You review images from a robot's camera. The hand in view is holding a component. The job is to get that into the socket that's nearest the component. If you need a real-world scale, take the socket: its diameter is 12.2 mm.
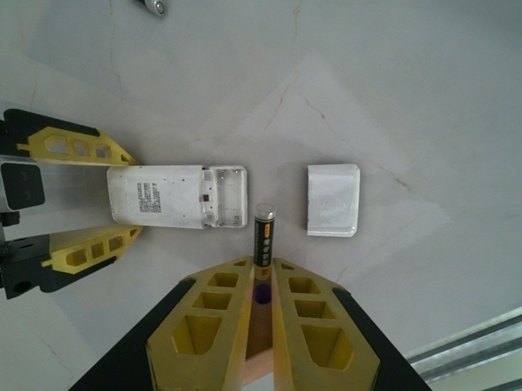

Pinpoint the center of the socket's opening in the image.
(263, 293)

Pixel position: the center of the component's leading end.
(261, 274)

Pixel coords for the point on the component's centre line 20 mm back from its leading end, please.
(263, 247)

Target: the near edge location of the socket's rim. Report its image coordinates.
(264, 304)

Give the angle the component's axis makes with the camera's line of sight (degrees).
39

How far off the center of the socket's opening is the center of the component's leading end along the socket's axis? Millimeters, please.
16.3 mm

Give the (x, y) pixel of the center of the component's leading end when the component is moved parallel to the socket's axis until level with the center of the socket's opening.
(263, 290)

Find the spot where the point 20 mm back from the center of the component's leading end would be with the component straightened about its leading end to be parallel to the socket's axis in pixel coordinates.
(259, 250)

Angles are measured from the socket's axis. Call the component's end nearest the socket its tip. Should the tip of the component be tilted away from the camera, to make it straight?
Yes

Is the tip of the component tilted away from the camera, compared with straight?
No

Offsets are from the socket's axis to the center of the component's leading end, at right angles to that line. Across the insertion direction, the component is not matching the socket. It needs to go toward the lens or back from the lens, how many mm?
Toward the lens, 1.6 mm.
